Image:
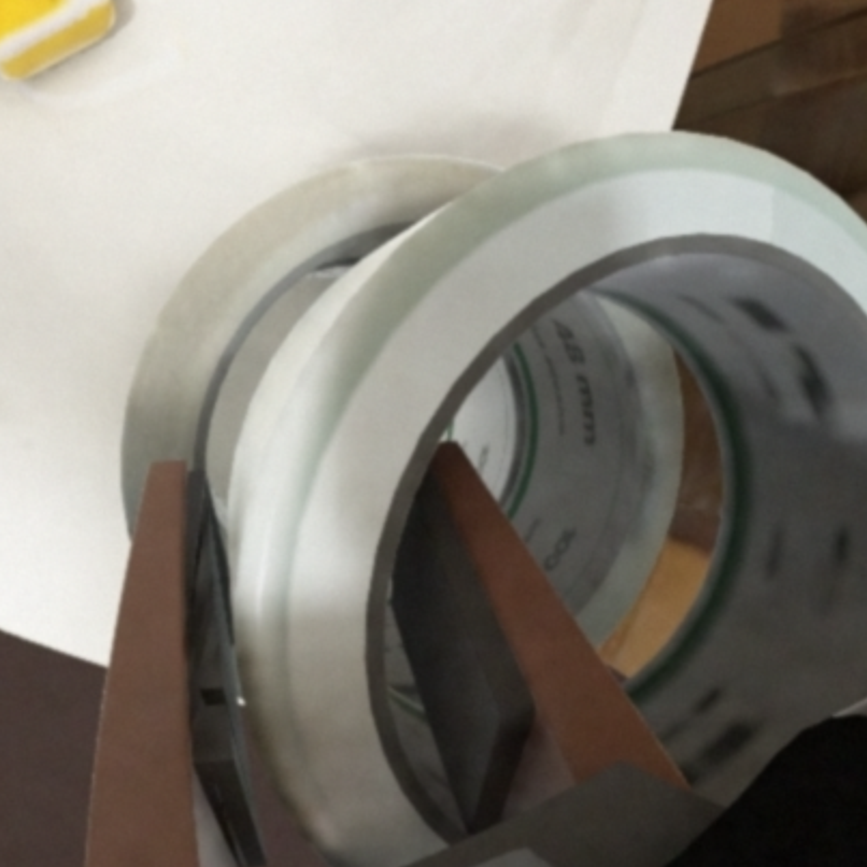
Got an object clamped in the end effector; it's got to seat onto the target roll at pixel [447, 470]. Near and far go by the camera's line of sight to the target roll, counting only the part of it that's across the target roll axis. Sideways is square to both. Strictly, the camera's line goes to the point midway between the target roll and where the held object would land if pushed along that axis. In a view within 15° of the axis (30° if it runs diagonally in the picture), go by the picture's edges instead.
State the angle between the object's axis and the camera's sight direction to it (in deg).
29.4 deg

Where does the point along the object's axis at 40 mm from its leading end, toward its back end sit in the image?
(692, 585)

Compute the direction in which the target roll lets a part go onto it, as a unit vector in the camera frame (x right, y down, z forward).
[-0.43, -0.06, 0.90]

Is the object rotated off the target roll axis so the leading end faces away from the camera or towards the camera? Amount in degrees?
away, 4.8 deg

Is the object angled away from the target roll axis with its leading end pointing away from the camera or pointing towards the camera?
away

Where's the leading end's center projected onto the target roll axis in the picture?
(468, 481)

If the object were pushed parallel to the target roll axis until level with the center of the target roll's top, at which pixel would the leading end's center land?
(521, 507)

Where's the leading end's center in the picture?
(546, 518)

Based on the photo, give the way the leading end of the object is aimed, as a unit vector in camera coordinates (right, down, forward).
[-0.36, -0.03, 0.93]

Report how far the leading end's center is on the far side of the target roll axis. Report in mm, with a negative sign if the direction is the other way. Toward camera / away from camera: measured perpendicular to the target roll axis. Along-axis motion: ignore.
16.6

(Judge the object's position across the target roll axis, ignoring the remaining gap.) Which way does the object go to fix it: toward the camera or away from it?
Toward the camera, 16.6 mm.

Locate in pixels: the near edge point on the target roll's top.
(154, 320)

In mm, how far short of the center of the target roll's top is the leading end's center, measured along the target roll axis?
8.8 mm
